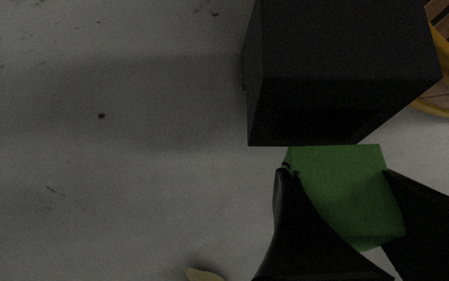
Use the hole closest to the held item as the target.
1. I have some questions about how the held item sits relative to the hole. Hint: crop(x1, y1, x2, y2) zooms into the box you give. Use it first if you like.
crop(230, 50, 430, 250)
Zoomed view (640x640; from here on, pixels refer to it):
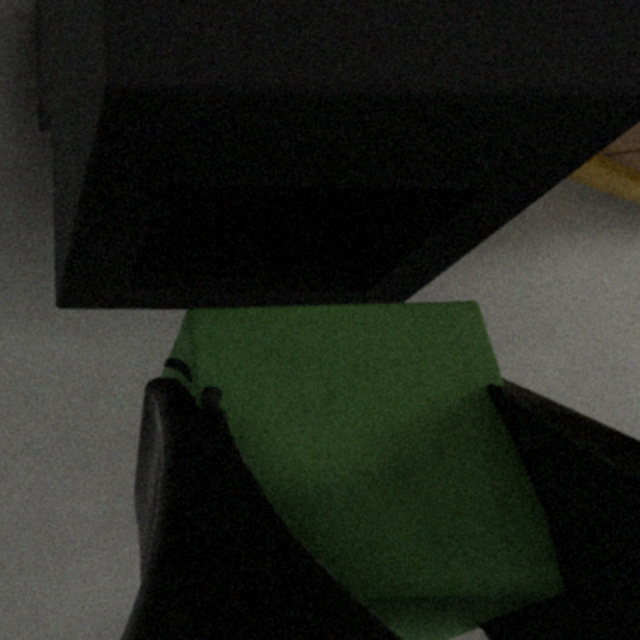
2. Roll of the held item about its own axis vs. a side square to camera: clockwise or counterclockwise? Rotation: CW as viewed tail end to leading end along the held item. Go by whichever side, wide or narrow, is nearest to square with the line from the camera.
clockwise
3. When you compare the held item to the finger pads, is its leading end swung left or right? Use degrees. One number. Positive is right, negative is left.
0
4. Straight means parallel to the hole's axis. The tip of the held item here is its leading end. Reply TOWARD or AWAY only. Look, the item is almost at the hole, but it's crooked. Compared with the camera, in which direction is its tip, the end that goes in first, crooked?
AWAY
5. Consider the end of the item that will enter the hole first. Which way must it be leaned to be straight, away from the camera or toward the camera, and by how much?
Toward the camera, 9°
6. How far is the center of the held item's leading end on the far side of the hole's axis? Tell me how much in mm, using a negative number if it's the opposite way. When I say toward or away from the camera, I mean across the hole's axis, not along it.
0.5
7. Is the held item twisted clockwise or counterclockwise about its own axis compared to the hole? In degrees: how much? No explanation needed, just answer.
1° clockwise
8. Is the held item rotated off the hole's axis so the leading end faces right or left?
left
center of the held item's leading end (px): (291, 362)
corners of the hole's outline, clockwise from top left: (167, 186), (488, 187), (368, 291), (123, 290)
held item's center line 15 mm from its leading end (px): (316, 471)
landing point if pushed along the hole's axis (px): (279, 247)
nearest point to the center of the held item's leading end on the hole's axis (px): (293, 361)
